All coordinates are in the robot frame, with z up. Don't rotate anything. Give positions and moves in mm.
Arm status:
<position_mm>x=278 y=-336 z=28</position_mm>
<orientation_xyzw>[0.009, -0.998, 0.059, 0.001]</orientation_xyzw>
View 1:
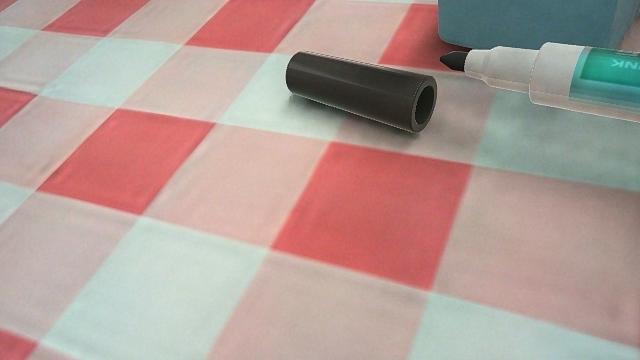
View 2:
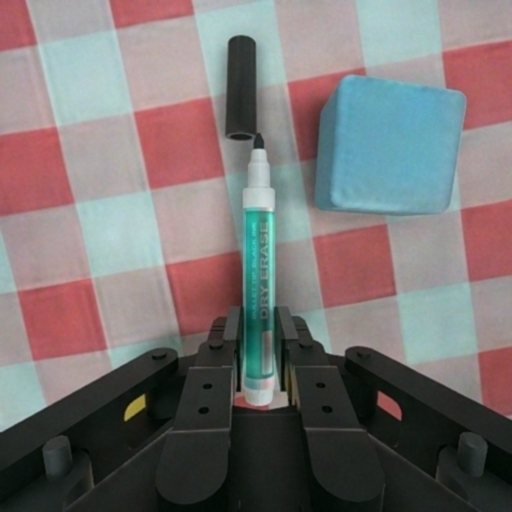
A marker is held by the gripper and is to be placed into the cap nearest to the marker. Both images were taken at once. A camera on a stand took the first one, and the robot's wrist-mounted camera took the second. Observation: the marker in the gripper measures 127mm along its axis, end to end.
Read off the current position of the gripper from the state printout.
x=278 y=-336 z=28
